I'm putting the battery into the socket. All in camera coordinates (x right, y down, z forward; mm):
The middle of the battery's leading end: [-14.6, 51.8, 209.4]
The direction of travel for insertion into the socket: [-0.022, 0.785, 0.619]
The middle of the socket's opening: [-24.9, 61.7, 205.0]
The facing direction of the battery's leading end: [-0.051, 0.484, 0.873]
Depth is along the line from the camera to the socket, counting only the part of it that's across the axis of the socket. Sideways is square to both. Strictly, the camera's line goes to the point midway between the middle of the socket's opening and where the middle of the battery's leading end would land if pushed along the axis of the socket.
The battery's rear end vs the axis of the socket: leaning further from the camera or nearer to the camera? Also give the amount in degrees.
Nearer, 22.8 deg
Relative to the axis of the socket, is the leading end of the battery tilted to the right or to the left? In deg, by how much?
Right, 1.0 deg
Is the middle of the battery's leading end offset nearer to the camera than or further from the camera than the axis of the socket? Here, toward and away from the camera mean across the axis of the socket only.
Further
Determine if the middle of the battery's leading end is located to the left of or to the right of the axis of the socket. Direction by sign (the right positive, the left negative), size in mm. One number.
+11.3
